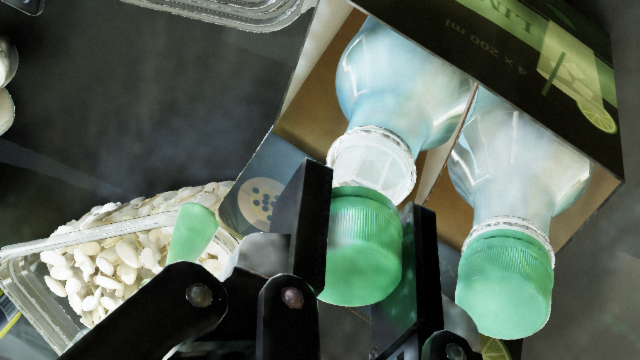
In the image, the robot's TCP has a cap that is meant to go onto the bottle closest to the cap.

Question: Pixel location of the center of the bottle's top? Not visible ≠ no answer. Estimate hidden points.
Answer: (354, 207)
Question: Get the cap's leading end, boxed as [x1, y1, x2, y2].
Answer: [303, 184, 399, 250]
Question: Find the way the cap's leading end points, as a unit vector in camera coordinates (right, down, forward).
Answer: [0.06, -0.69, 0.72]
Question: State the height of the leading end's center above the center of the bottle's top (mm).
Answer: 5.5 mm
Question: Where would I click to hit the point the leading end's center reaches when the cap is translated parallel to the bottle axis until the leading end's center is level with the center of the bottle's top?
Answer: (356, 206)
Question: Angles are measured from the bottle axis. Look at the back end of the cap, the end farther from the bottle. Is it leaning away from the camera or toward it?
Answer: Away
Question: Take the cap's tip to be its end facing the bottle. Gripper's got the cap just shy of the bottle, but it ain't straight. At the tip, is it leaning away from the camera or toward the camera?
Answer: Toward
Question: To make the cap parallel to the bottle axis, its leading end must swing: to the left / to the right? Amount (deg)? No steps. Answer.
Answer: Right, 15°
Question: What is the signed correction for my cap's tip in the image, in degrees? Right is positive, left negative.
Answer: 15°
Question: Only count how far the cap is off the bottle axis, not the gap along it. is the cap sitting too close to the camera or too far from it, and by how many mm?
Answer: too close to the camera, 0.6 mm
